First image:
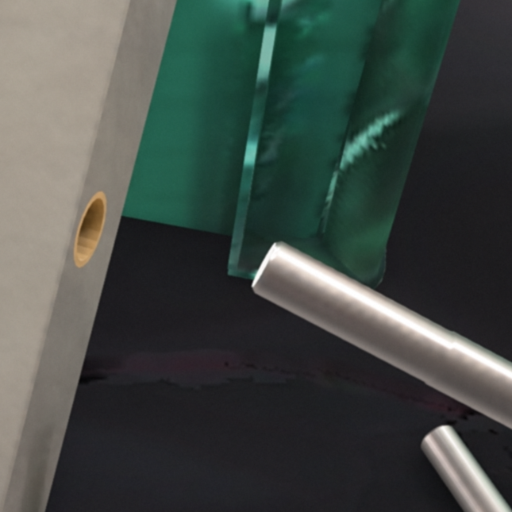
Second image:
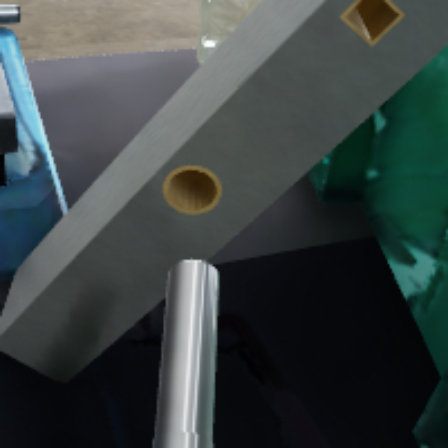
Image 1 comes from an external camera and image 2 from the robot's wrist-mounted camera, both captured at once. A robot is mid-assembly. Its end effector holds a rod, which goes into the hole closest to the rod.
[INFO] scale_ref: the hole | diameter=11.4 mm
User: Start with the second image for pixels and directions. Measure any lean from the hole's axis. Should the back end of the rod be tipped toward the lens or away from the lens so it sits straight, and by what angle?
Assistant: Toward the lens, 16°
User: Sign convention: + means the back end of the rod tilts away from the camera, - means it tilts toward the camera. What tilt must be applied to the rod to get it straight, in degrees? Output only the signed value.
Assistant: -16
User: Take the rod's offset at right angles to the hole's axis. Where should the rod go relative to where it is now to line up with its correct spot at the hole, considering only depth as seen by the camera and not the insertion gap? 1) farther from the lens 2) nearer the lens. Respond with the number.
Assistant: 1
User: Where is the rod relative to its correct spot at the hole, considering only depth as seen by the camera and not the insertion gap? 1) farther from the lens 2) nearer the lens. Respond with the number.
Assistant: 2
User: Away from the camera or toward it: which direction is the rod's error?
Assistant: Toward the camera.
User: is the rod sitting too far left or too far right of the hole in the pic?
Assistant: too far right
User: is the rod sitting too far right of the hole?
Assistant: yes
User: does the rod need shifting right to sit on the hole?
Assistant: no
